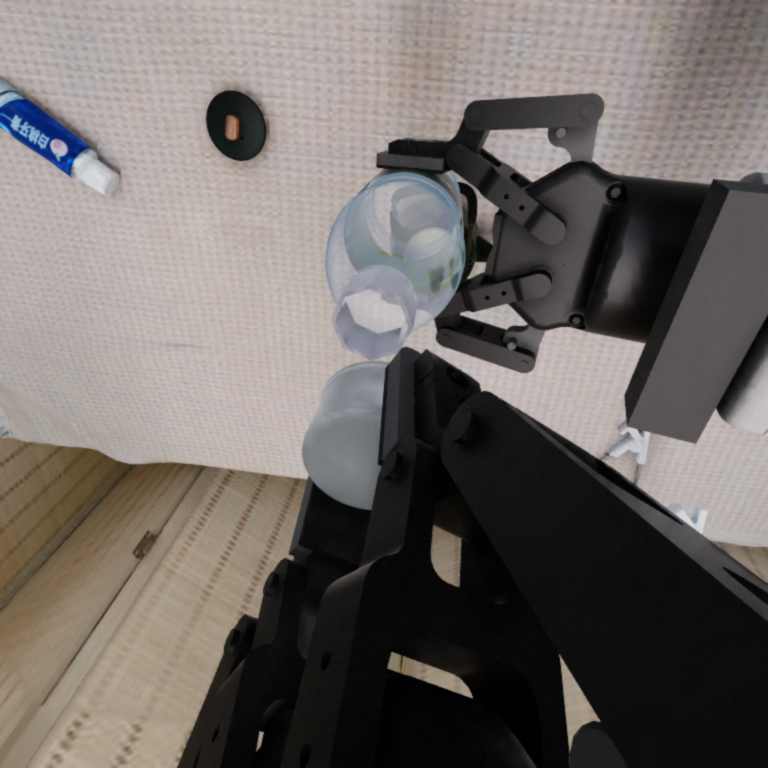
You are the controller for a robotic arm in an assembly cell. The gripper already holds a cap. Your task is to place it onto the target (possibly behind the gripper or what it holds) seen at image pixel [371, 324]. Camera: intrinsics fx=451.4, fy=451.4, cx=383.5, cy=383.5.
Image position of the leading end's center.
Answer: (379, 413)
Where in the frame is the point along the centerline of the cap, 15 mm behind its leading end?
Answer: (369, 448)
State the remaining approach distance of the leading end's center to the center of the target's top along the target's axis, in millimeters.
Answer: 31.5 mm
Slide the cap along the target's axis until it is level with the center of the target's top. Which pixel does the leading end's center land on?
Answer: (391, 358)
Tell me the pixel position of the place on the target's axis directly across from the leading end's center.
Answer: (354, 374)
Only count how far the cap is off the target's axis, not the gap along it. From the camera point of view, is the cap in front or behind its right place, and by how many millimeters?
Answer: Behind, 10.3 mm
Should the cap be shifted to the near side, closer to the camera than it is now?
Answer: Yes
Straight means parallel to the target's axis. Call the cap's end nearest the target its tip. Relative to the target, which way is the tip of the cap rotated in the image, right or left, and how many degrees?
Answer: Right, 1.9 degrees
